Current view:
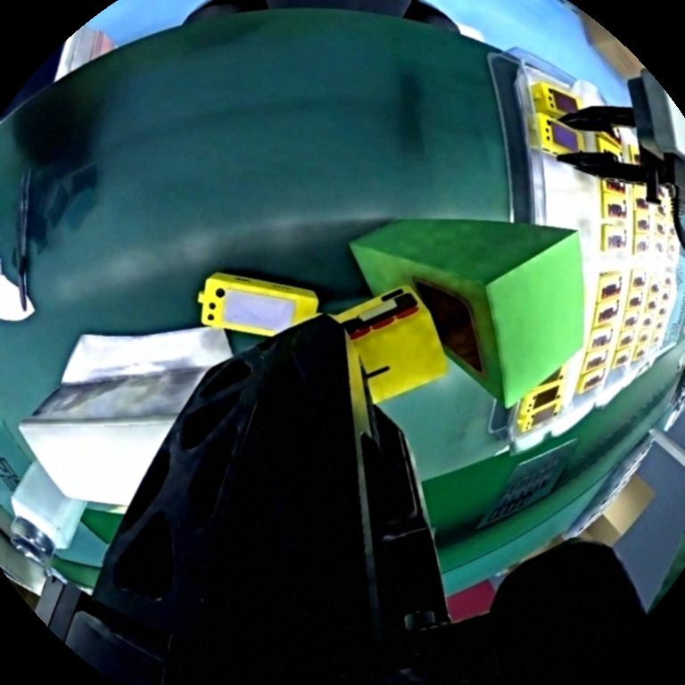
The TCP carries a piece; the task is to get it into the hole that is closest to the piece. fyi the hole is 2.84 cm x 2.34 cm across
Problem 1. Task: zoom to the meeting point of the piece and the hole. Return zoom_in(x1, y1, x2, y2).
zoom_in(350, 220, 540, 410)
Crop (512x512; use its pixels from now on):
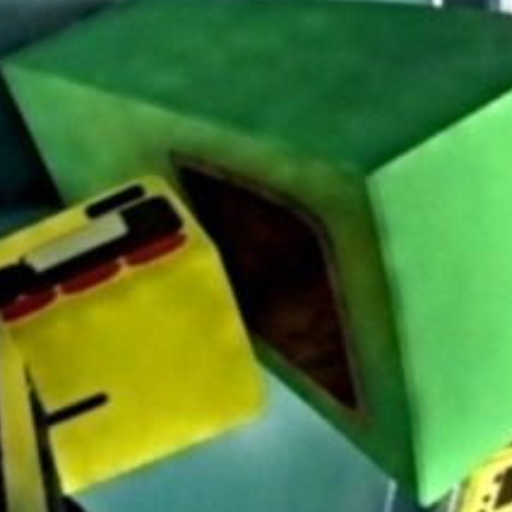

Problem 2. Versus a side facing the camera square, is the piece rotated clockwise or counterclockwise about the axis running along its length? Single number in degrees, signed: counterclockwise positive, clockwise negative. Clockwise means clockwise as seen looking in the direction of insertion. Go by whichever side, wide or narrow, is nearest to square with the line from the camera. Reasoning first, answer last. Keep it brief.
Across its leading end, its midline runs from (183, 198) to (240, 352)
Square to the camera, that would run from (176, 195) to (249, 365)
So it's rolled about 28° clockwise
Answer: -28

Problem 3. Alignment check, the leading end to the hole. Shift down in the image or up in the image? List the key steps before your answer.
Leading end at (214, 279), hole at (265, 278)
Gap along the axis ≈ 5.2 mm
Pushed straight in, it lands at (253, 257)
Its miss has a component of 24.2 px up in the image
Scale that way ≈ 9.17 px/mm
Offset = 24.2 / 9.17 = 2.6 mm
Answer: Down

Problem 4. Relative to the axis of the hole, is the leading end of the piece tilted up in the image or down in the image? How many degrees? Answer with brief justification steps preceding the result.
Leading end at (214, 279)
20 mm back along its center line: (45, 352)
If it were straight, that would be at (52, 369)
The difference has a component of 19.7 px up in the image
At about 9.34 px/mm, that's 19.7 / 9.34 = 2.1 mm
Its back end leans asin(2.1 / 20) = 6° that way, so its leading end points down in the image
Answer: 6 degrees down

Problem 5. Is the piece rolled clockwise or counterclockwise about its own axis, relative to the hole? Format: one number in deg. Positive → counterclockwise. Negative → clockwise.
2

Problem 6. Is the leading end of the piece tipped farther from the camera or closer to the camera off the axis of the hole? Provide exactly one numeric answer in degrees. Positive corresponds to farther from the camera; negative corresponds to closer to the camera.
-11

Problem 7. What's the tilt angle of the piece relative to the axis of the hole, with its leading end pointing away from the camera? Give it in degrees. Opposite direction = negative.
-11

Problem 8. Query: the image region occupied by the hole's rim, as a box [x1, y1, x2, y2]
[175, 158, 359, 419]

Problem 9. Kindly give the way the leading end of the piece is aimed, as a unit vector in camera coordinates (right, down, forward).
[0.90, -0.39, -0.20]
